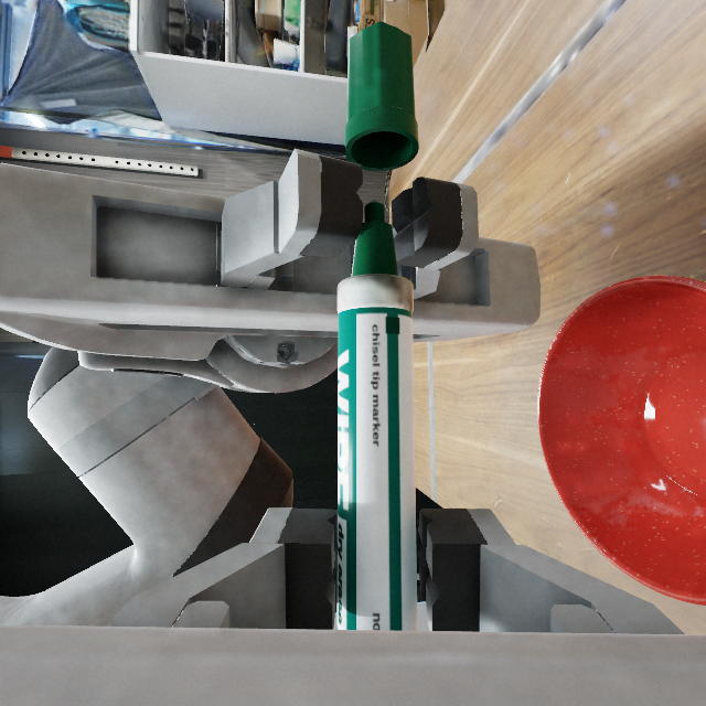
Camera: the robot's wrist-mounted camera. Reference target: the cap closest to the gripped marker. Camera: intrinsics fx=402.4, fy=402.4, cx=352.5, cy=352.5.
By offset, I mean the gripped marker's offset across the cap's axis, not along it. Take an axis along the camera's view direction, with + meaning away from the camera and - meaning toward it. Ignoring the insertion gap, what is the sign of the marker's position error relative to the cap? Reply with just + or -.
-
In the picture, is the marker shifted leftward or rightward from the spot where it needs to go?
It's shifted leftward.
